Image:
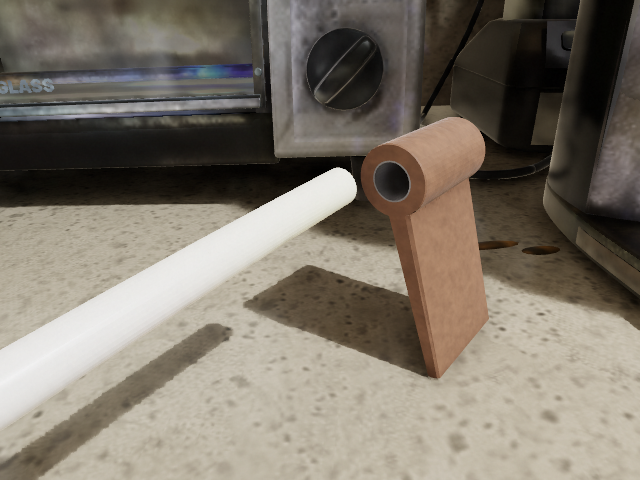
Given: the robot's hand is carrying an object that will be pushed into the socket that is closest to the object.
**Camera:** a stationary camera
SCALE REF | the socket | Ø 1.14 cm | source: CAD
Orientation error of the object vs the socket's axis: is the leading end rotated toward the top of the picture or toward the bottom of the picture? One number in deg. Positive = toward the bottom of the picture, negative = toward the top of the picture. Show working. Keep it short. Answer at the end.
Leading end at (344, 183)
50 mm back along its center line: (195, 267)
If it were straight, that would be at (194, 253)
The difference has a component of 13.3 px toward the bottom of the picture
At about 5.01 px/mm, that's 13.3 / 5.01 = 2.7 mm
Its tail end leans asin(2.7 / 50) = 3° that way, so its leading end points toward the top of the picture
Answer: -3
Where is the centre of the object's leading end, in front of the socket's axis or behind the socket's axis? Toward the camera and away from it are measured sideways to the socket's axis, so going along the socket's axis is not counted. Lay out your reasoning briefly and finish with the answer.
Leading end at (344, 183), socket at (391, 181)
Gap along the axis ≈ 13.9 mm
Pushed straight in, it lands at (373, 170)
Its miss has a component of 11.2 px away from the viewer
Scale that way ≈ 2.84 px/mm
Offset = 11.2 / 2.84 = 3.9 mm
Answer: behind
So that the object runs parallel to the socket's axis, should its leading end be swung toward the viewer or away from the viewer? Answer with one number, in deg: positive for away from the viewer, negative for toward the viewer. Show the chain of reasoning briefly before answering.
Leading end at (344, 183)
50 mm back along its center line: (195, 267)
If it were straight, that would be at (194, 253)
The difference has a component of 5.9 px away from the viewer
At about 2.53 px/mm, that's 5.9 / 2.53 = 2.3 mm
Its tail end leans asin(2.3 / 50) = 3° that way, so its leading end points toward the viewer
Answer: 3
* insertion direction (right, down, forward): [0.63, -0.36, 0.69]
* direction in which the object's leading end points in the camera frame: [0.64, -0.42, 0.65]
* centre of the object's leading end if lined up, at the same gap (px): (363, 196)
